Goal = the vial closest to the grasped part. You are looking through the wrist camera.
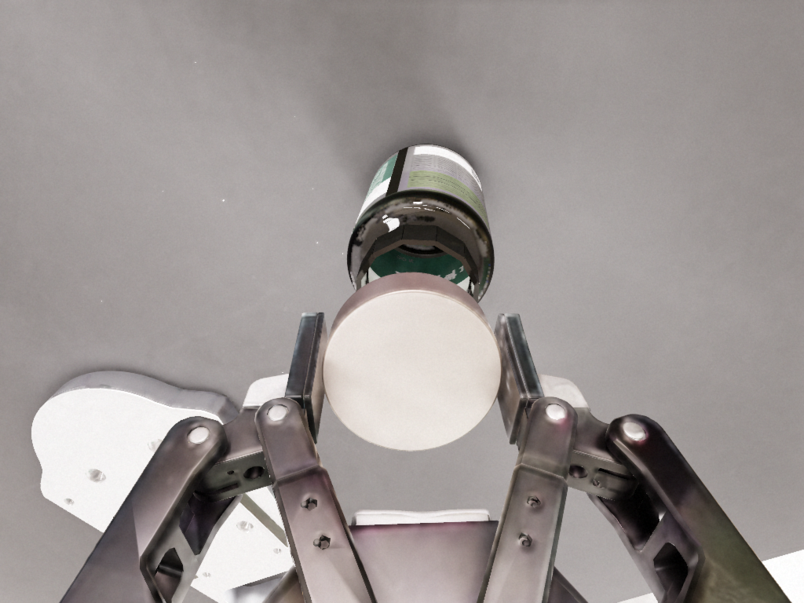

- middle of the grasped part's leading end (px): [410, 349]
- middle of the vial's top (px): [417, 296]
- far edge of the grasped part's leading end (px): [404, 419]
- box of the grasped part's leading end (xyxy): [328, 271, 491, 419]
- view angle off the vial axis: 30 degrees
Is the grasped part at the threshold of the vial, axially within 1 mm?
no
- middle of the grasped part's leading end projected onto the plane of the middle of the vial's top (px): [415, 300]
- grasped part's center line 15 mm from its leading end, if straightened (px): [407, 378]
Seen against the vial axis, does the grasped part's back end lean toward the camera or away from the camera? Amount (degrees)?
toward, 10 degrees
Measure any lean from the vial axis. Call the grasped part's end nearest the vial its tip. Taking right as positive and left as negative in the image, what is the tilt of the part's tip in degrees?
-4°
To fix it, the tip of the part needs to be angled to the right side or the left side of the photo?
It needs to be angled to the right side.
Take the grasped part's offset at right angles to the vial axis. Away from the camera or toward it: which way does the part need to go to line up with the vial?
toward
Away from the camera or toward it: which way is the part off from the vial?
away
